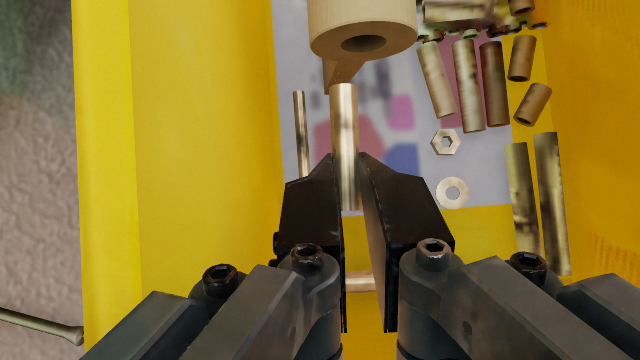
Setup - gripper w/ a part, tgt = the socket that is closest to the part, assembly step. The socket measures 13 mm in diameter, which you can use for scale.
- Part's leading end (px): x=342, y=87
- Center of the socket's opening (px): x=363, y=43
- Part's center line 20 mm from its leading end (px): x=345, y=153
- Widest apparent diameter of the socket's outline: 47 px
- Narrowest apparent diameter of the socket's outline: 17 px
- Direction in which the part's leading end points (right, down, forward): [-0.04, -1.00, 0.08]
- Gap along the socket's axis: 10.1 mm
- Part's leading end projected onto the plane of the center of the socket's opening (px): x=340, y=54
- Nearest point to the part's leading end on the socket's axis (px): x=366, y=78
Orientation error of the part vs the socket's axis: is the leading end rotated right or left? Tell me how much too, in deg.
1° right
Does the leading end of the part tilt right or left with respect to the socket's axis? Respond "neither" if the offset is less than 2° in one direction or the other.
neither
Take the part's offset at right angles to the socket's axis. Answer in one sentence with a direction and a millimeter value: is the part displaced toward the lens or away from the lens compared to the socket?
It is displaced 6.9 mm away from the lens.
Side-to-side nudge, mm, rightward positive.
6.9 mm
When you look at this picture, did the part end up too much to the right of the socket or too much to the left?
left
